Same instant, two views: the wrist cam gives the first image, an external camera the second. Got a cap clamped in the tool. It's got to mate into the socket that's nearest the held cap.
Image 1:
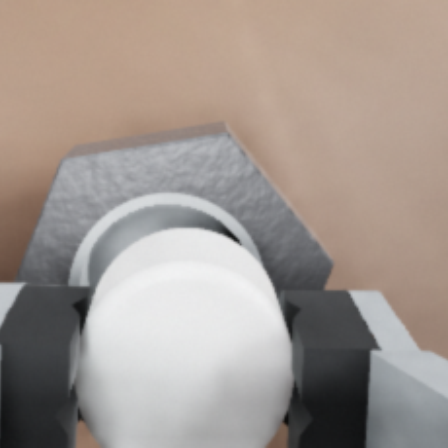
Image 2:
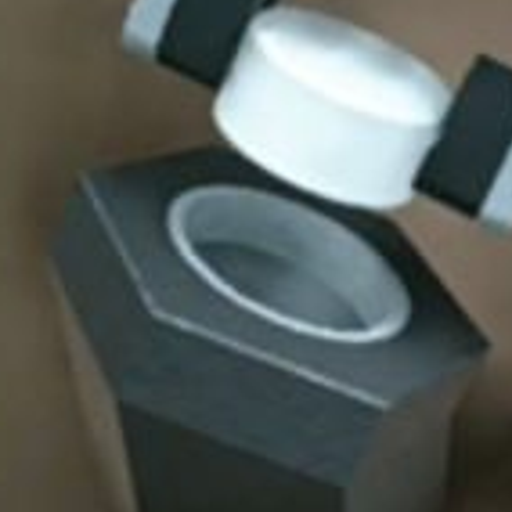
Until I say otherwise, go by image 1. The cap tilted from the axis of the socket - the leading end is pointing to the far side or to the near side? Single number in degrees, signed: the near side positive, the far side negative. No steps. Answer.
1

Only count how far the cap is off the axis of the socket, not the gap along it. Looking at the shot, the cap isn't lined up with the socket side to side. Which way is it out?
Right

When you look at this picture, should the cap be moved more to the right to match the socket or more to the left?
left

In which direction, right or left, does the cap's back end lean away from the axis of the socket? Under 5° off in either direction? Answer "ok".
ok

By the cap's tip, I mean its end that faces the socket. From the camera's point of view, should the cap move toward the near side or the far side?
Toward the far side.

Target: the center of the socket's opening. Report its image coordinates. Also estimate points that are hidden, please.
(167, 292)

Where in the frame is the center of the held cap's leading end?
(184, 320)

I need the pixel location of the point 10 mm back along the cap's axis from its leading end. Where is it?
(184, 358)

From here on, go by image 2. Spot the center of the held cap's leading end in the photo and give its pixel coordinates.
(315, 149)

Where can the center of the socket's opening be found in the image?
(291, 259)

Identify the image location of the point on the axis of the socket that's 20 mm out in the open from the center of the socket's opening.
(348, 142)

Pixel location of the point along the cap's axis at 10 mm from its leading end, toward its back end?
(344, 86)

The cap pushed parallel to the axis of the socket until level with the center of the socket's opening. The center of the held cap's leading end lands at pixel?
(262, 259)

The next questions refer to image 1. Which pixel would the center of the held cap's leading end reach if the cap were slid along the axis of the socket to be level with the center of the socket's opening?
(186, 270)

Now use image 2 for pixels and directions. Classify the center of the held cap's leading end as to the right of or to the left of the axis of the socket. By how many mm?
4 mm left

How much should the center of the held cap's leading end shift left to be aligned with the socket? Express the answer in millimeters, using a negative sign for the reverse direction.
-4
